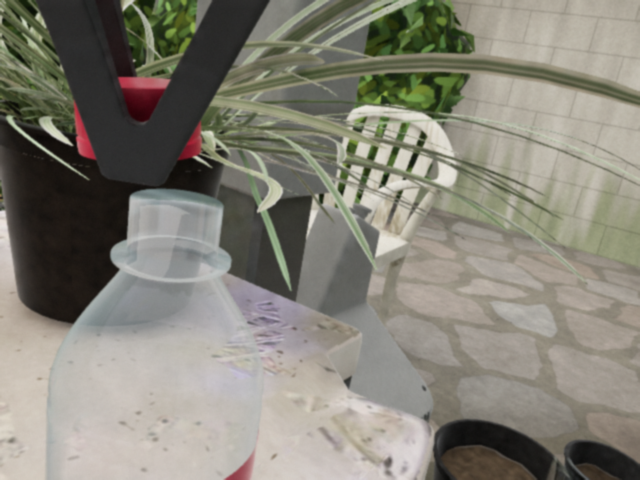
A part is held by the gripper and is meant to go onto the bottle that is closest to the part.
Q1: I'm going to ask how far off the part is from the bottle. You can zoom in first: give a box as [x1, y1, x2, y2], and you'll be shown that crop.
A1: [0, 30, 290, 320]
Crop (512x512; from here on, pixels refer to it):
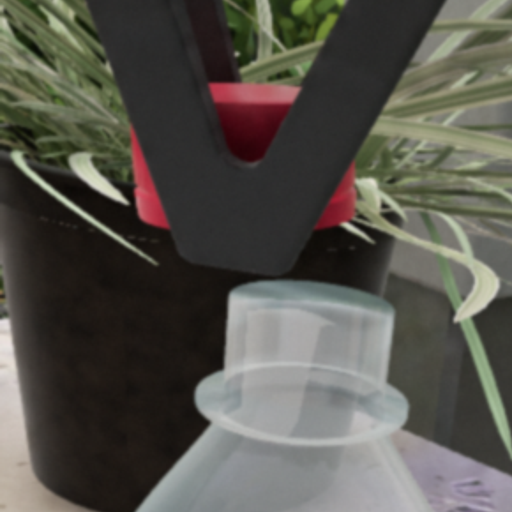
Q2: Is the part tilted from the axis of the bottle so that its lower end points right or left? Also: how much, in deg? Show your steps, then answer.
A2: Lower end at [250, 212]
10 mm back along its center line: [246, 146]
If it were straight, that would be at [254, 146]
The difference has a component of 8.3 px left
At about 7.01 px/mm, that's 8.3 / 7.01 = 1.2 mm
Its top leans asin(1.2 / 10) = 7° that way, so its lower end points right
So: Right, 7°
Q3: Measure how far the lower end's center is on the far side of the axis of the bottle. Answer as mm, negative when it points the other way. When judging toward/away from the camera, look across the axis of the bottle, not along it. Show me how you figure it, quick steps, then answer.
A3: Lower end at [250, 212], bottle at [313, 302]
Gap along the axis ≈ 11.8 mm
Pushed straight on, it lands at [245, 286]
Its miss has a component of 9.4 px away from the camera
Scale that way ≈ 1.7 px/mm
Offset = 9.4 / 1.7 = 5.5 mm
So: 5.5
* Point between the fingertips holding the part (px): [244, 240]
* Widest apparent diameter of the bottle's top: 166 px
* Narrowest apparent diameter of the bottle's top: 44 px
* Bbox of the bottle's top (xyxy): [228, 280, 394, 326]
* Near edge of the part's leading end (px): [244, 234]
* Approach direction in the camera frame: [-0.16, 0.94, 0.30]
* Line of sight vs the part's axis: 79°
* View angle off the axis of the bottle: 74°
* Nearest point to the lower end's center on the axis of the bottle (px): [320, 227]
